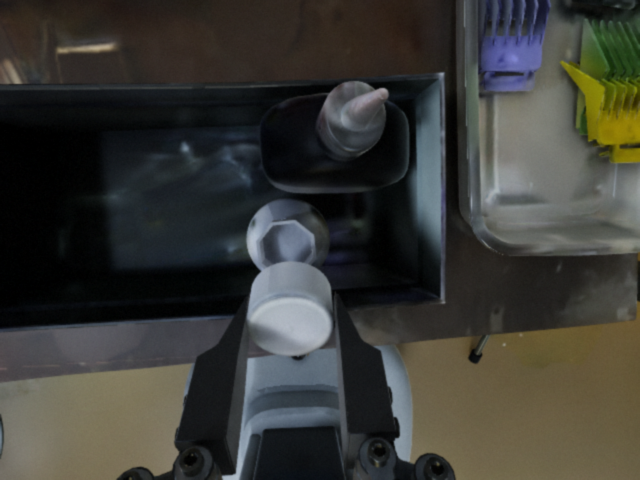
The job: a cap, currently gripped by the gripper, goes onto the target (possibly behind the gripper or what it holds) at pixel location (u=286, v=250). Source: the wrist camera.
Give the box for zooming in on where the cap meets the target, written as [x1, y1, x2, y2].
[190, 210, 370, 390]
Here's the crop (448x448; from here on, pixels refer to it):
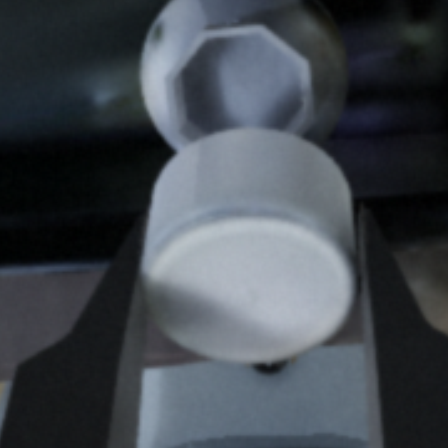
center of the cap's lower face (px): [253, 206]
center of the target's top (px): [241, 100]
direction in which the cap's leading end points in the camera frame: [-0.06, -0.56, 0.82]
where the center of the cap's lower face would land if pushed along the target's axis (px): [254, 181]
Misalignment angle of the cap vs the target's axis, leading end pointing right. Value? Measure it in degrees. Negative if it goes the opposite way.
-1
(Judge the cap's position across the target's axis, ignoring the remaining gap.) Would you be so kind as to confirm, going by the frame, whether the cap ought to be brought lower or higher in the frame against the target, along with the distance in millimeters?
Higher, 14.6 mm
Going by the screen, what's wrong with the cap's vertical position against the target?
It's low
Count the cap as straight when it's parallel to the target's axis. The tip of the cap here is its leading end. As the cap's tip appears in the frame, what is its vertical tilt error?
Tip tilted up
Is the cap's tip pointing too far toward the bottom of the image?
No
